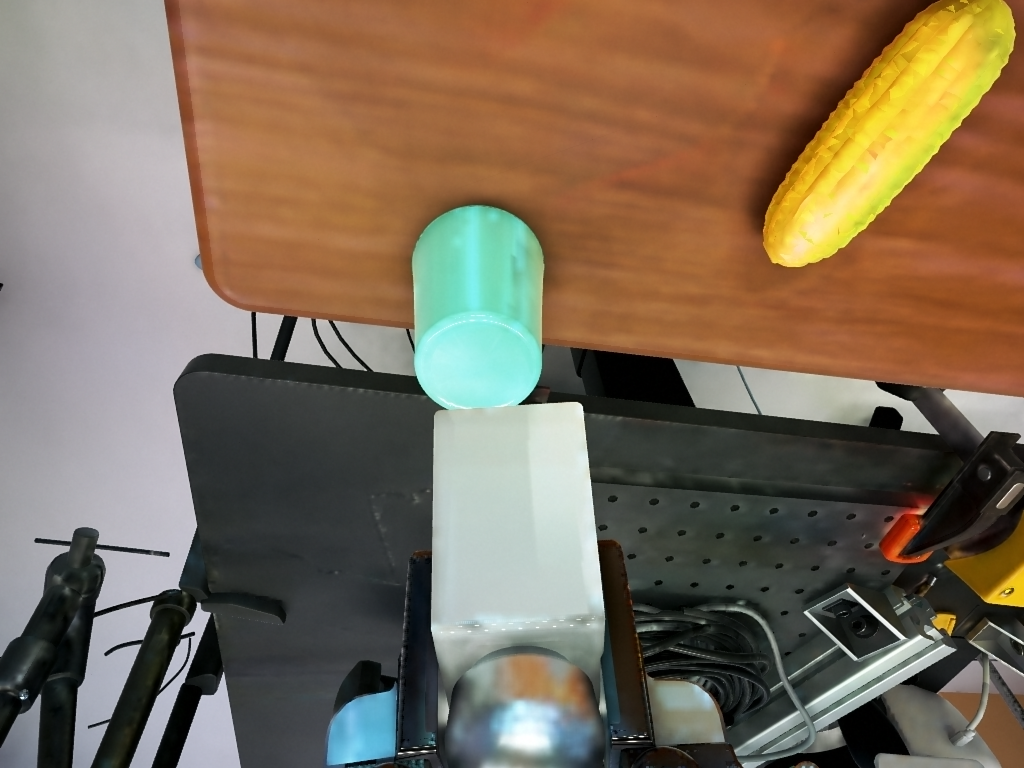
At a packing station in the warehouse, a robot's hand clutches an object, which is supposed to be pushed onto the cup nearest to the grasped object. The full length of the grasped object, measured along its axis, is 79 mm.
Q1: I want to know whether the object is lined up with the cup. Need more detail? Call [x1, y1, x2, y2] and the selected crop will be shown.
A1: [210, 148, 830, 768]
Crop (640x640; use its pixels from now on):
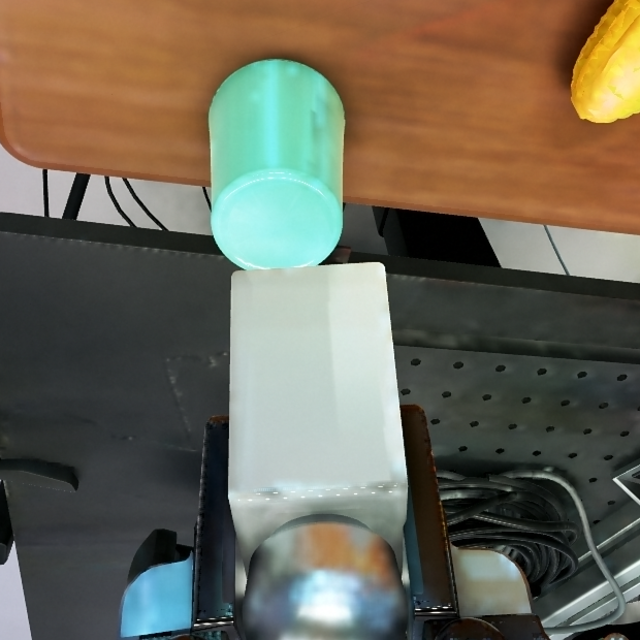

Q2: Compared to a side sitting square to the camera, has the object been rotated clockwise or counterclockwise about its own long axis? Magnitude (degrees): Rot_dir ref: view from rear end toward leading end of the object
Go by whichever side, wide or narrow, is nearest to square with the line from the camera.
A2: Counterclockwise, 1°

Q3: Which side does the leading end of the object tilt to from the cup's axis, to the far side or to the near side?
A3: Far side

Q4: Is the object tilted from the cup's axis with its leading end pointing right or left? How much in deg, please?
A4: Right, 1°

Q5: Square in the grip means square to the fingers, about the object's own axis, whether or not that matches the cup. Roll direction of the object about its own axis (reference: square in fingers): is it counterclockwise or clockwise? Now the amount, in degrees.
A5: 0°

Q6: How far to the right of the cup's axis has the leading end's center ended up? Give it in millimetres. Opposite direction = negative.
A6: +8.3

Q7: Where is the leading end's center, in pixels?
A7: (311, 322)

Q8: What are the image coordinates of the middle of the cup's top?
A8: (277, 228)

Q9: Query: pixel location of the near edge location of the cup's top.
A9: (274, 171)

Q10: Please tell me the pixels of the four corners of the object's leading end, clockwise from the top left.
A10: (230, 268), (384, 259), (382, 370), (247, 378)

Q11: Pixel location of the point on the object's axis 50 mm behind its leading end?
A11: (320, 506)

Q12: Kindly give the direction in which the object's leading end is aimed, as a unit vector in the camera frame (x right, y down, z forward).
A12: [-0.03, -0.56, 0.83]

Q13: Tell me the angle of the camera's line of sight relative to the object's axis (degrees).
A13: 41°

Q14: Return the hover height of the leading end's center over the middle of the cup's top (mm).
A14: 40.1 mm

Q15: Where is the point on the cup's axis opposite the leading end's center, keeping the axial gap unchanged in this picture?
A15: (277, 324)

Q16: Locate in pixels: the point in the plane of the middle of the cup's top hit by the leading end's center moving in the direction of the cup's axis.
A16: (305, 226)
